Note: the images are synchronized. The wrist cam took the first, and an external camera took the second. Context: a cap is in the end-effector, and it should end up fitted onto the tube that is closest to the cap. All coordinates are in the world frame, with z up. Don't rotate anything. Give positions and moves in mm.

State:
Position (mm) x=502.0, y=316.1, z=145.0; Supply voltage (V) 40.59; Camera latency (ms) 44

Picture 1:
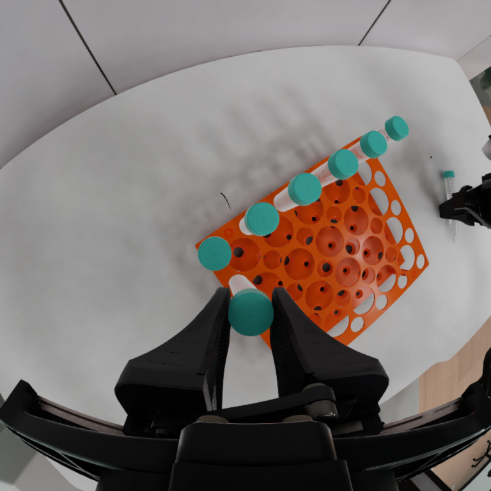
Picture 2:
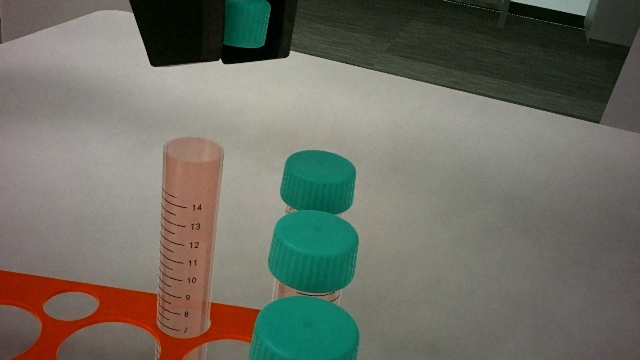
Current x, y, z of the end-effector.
x=502.0, y=316.1, z=145.0
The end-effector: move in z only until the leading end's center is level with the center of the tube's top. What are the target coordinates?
x=502.0, y=316.1, z=111.6
